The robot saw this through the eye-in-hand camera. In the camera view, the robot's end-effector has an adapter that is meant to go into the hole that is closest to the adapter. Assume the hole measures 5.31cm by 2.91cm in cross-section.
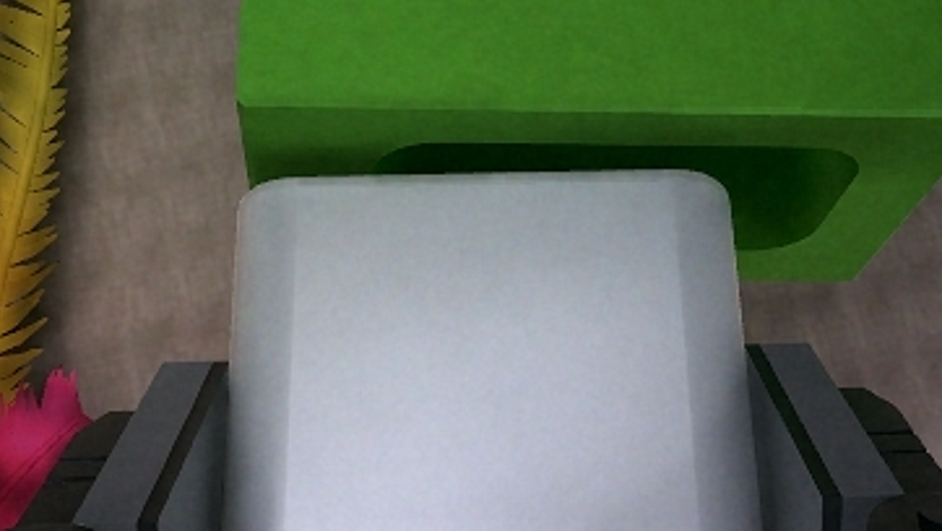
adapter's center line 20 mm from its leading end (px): x=489, y=396
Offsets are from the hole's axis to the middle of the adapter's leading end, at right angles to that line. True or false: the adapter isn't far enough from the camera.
True
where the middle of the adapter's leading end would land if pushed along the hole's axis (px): x=484, y=193
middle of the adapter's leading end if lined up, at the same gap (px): x=610, y=226
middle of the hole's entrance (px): x=608, y=201
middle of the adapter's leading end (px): x=485, y=218
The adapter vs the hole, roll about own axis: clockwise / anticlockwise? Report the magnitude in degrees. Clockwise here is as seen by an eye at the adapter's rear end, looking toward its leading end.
5° anticlockwise
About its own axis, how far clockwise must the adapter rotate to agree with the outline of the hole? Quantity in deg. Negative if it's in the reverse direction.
+5
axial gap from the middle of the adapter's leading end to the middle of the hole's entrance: 3 mm
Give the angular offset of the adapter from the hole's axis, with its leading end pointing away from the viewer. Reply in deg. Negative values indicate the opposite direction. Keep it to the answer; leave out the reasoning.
0
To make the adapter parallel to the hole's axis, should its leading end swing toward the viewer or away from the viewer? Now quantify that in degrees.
0°
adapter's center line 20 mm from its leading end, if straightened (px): x=490, y=395
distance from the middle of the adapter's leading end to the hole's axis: 14 mm
